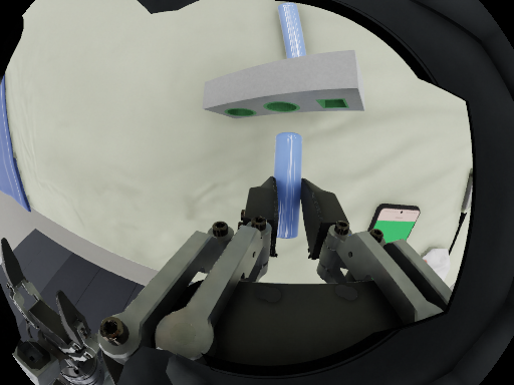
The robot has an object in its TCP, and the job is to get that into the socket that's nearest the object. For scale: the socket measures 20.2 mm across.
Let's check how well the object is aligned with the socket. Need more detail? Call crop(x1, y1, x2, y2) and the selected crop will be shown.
crop(190, 70, 370, 250)
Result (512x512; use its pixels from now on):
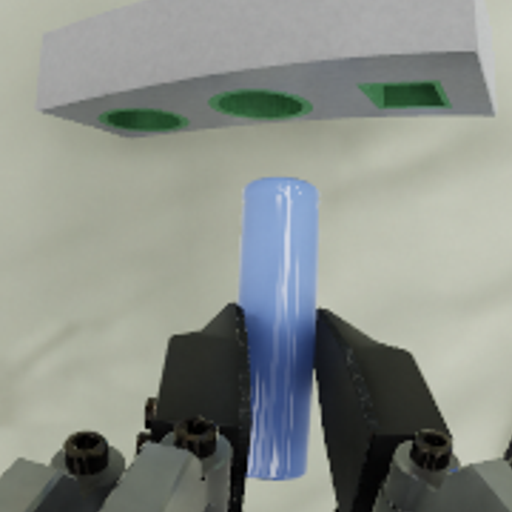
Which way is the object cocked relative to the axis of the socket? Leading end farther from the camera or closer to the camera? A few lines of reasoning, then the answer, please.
If it were straight, the object would be seen about 81° from end-on
It's seen about 71° from end-on
Its tail end leans 81 - 71 = 10° closer to the camera, so its leading end points farther from the camera
Answer: Farther
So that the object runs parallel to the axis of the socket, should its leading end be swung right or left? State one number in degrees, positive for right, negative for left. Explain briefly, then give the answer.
Leading end at (281, 188)
50 mm back along its center line: (271, 406)
If it were straight, that would be at (268, 401)
The difference has a component of 2.3 px right
At about 4.33 px/mm, that's 2.3 / 4.33 = 0.5 mm
Its tail end leans asin(0.5 / 50) = 1° that way, so its leading end points left
Answer: 1
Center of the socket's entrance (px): (260, 105)
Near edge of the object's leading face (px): (282, 175)
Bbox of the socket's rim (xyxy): [217, 92, 303, 117]
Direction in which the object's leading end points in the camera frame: [0.06, -1.00, 0.04]
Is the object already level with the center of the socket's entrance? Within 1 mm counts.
No
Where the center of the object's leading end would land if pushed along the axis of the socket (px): (284, 107)
